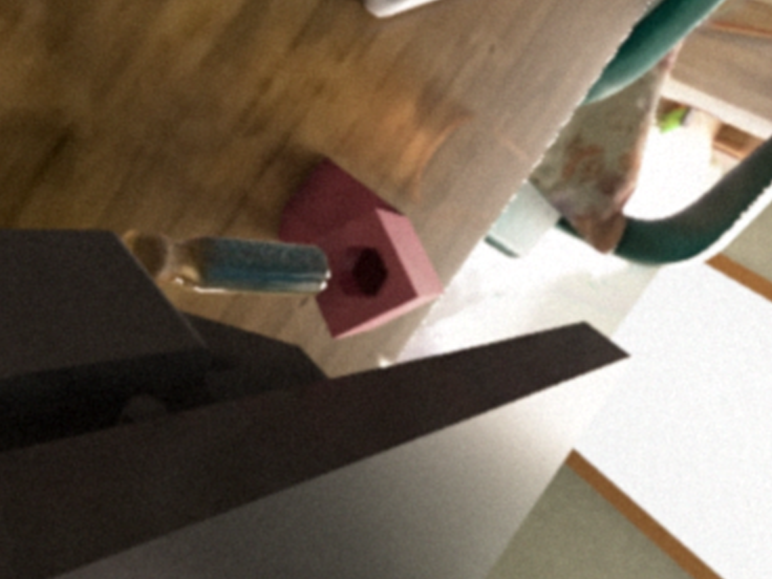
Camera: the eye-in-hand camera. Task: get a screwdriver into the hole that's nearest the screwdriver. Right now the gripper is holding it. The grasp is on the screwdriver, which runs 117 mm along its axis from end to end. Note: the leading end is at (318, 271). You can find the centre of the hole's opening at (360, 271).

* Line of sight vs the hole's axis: 17.2 degrees
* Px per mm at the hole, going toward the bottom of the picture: 3.6
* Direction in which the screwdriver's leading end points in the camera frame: [0.74, 0.18, 0.64]
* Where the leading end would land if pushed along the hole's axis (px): (340, 271)
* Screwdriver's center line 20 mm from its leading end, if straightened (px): (288, 271)
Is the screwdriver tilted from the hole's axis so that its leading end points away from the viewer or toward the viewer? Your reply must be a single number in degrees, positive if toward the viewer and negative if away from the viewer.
26.9
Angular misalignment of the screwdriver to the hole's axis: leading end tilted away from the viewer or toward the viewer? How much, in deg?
26.9 degrees toward
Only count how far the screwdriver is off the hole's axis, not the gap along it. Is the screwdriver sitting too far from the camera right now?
Yes
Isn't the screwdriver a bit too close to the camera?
No
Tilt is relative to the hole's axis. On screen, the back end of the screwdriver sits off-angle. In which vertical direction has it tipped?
Up
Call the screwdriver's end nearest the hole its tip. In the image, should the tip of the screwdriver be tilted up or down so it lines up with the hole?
up
